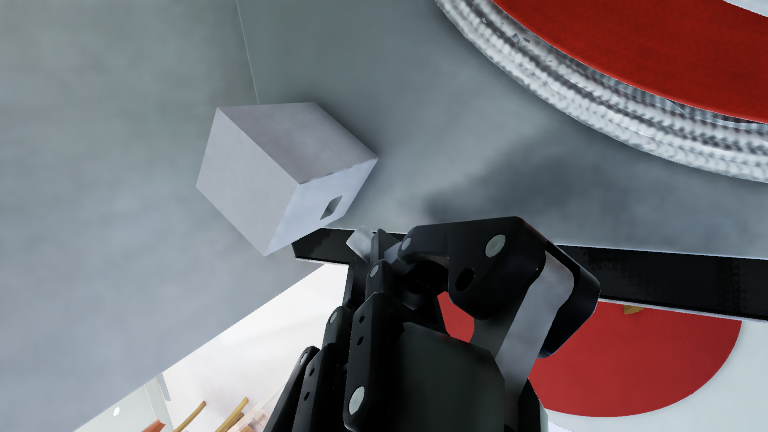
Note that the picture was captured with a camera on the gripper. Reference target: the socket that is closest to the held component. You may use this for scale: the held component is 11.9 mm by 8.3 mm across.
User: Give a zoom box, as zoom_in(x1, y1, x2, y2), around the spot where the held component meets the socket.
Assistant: zoom_in(300, 150, 400, 250)
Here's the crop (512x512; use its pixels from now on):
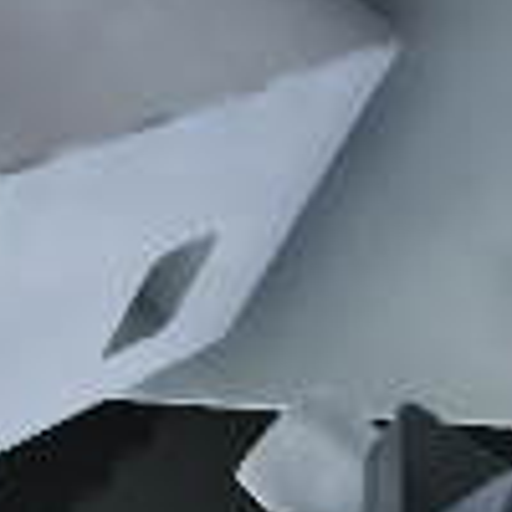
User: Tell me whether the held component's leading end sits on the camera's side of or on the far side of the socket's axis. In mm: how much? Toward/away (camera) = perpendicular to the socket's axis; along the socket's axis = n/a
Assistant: 2 mm to the camera's side
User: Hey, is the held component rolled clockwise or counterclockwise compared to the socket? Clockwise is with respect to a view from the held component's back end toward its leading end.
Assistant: Clockwise
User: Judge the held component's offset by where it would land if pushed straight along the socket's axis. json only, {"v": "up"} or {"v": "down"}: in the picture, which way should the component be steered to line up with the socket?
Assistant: {"v": "up"}
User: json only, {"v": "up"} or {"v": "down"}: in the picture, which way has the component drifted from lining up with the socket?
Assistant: {"v": "down"}
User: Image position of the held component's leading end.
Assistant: [279, 426]
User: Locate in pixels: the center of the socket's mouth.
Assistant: [161, 294]
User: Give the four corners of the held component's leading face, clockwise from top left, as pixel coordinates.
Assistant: [298, 388], [329, 378], [260, 462], [227, 476]
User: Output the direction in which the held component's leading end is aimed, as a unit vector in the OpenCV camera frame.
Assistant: [-0.73, -0.67, 0.17]
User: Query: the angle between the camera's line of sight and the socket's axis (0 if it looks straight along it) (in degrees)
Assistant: 72
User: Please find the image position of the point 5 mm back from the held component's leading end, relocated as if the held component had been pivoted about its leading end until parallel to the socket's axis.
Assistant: [314, 459]
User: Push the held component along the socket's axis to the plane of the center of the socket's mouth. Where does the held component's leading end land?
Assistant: [145, 301]
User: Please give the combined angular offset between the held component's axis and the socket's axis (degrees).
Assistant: 2
